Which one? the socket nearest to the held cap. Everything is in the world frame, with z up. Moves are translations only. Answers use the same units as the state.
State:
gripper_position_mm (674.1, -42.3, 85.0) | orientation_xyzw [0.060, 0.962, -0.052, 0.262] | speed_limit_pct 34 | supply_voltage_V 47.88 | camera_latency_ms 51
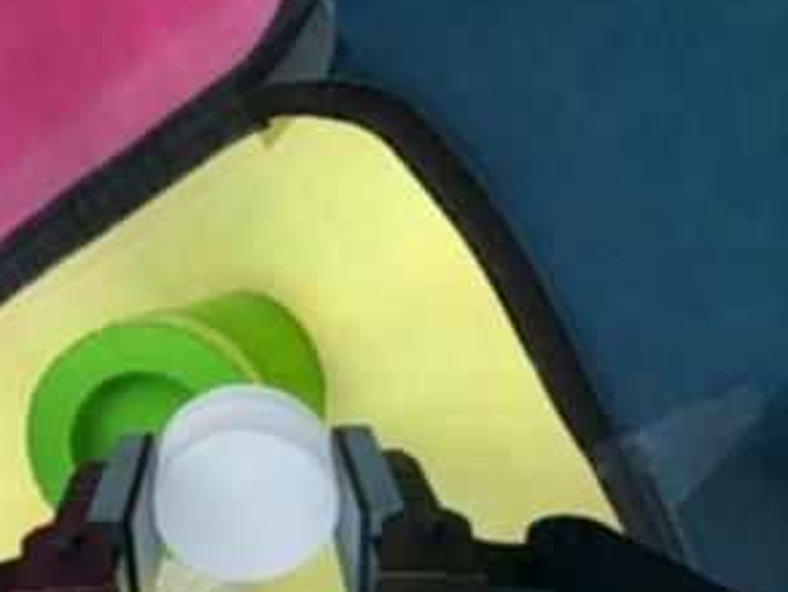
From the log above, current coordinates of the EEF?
(674.1, -42.3, 85.0)
